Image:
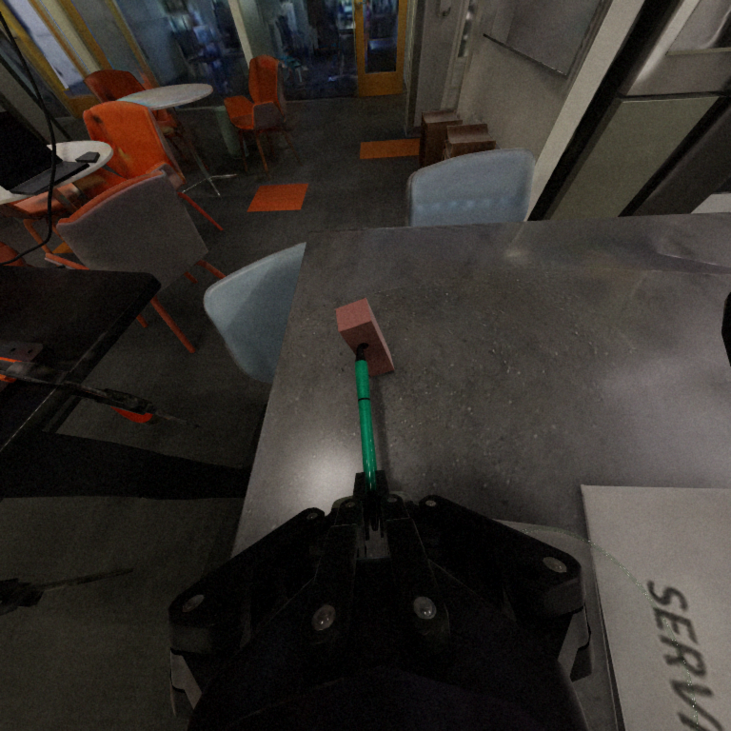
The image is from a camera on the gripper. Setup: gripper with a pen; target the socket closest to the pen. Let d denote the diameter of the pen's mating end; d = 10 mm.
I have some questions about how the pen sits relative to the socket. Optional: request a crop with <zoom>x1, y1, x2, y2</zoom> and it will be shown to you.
<zoom>300, 320, 400, 420</zoom>
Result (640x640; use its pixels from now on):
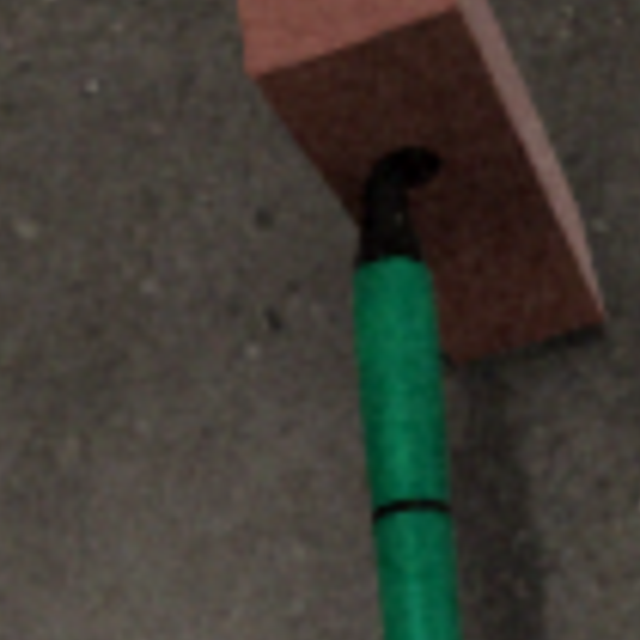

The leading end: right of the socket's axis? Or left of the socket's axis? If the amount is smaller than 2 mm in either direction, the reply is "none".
left

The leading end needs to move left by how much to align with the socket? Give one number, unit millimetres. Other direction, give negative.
-3.7

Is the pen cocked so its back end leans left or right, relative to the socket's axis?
left

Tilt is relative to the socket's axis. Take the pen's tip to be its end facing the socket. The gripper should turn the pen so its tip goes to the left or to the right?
So the tip goes to the left.

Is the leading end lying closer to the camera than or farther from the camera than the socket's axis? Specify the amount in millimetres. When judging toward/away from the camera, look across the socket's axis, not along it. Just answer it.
0.4 mm farther

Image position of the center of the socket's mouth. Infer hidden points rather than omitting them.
(406, 169)

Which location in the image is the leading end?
(383, 178)

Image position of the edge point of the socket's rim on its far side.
(409, 189)

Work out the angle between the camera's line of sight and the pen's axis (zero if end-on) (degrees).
55

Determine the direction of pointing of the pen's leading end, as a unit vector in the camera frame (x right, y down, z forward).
[-0.08, -0.86, 0.50]

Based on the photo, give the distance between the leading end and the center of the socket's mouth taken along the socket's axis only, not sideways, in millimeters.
0.6

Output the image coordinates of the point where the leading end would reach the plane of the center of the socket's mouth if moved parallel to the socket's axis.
(382, 175)

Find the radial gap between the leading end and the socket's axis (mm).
3.7
